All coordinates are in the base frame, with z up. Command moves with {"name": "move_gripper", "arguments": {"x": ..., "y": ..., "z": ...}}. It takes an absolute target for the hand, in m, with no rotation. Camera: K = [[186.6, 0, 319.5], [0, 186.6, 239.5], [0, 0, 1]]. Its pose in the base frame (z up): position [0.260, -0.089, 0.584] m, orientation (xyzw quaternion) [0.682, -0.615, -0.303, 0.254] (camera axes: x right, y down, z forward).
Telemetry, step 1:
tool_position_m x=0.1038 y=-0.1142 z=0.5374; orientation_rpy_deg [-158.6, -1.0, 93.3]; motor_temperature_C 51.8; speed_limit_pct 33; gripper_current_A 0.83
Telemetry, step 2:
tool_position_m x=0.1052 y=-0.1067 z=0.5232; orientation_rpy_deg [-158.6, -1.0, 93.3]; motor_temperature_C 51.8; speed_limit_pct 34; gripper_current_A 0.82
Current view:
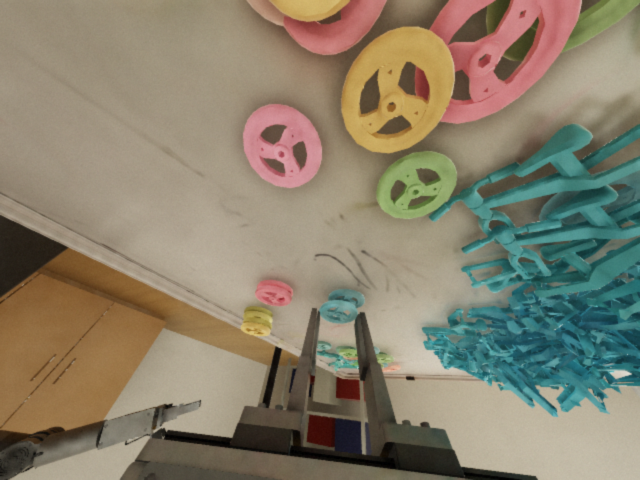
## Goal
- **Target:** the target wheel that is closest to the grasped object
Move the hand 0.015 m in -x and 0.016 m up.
{"name": "move_gripper", "arguments": {"x": 0.0902, "y": -0.1067, "z": 0.5392}}
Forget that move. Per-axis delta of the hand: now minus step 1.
x=0.0014 y=0.0075 z=-0.0142
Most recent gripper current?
0.82 A
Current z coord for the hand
0.5232 m
